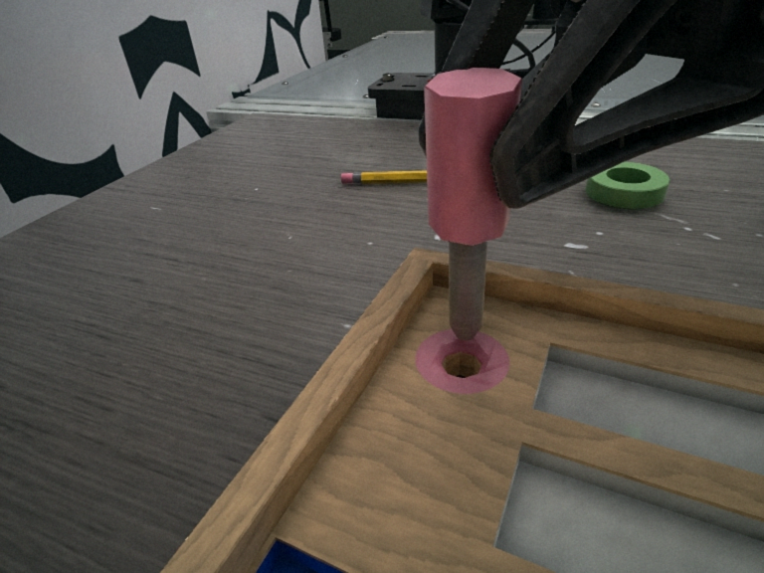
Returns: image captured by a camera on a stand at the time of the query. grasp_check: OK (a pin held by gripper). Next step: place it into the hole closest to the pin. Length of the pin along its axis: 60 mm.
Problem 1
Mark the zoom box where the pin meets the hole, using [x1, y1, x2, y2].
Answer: [340, 230, 540, 430]
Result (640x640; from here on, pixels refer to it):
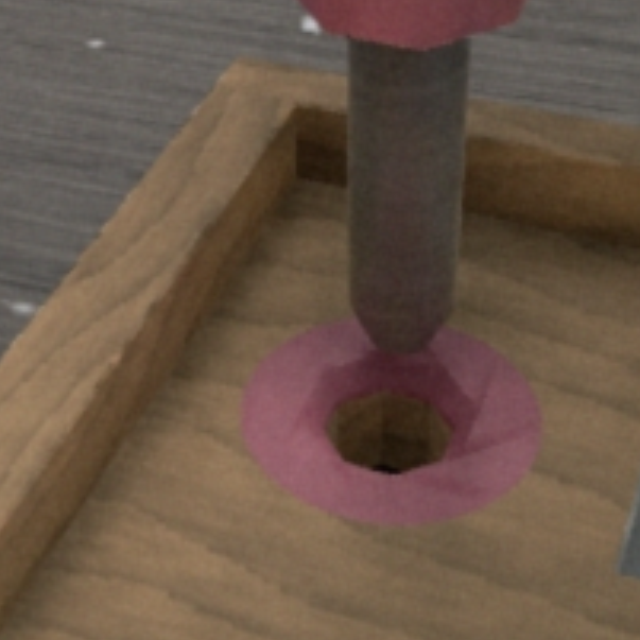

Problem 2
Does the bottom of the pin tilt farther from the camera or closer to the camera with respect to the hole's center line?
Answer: Farther

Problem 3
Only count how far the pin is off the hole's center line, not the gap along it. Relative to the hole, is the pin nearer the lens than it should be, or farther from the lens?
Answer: Farther

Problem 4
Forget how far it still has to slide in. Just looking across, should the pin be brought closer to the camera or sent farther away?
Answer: closer

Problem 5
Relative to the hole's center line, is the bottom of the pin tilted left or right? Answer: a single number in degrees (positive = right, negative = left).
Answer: 0

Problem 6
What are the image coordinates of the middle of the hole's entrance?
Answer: [389, 412]

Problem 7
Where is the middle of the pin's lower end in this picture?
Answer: [400, 332]

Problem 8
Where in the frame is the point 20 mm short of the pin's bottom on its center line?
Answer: [406, 127]

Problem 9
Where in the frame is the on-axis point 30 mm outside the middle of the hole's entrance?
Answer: [402, 63]

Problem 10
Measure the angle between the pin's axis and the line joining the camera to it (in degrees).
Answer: 44

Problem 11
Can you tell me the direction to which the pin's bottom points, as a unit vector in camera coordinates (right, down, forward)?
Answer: [0.09, 0.76, 0.64]

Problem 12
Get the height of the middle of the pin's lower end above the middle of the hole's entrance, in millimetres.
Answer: 1.8

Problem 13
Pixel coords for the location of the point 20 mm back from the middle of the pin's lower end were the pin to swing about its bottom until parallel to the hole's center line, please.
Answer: [409, 113]

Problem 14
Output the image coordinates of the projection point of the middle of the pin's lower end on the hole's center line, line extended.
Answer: [389, 394]

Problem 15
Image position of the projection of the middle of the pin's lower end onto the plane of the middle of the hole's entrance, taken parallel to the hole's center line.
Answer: [399, 350]
